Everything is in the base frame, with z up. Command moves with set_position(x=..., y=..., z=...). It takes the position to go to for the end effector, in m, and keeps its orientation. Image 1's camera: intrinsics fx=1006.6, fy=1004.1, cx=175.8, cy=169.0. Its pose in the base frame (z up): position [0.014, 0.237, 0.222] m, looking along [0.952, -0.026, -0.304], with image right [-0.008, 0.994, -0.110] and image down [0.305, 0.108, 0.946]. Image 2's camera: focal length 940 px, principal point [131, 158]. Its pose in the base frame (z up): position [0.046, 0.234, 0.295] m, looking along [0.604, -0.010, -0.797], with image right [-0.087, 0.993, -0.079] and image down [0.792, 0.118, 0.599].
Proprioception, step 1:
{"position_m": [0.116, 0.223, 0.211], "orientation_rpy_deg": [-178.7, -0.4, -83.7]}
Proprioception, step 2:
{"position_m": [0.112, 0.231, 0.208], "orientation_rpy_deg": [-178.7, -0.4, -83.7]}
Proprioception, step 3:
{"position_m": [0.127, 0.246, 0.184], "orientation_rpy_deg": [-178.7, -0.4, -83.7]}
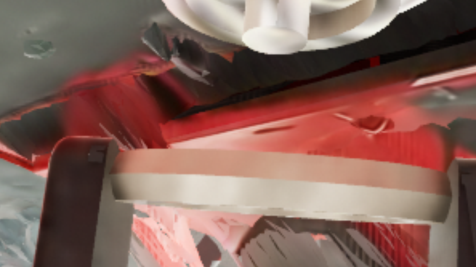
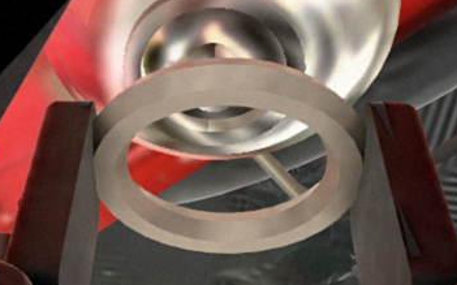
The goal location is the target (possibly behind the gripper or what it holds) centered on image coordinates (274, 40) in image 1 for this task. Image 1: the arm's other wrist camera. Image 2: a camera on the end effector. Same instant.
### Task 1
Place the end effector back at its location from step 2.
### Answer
set_position(x=0.112, y=0.231, z=0.208)
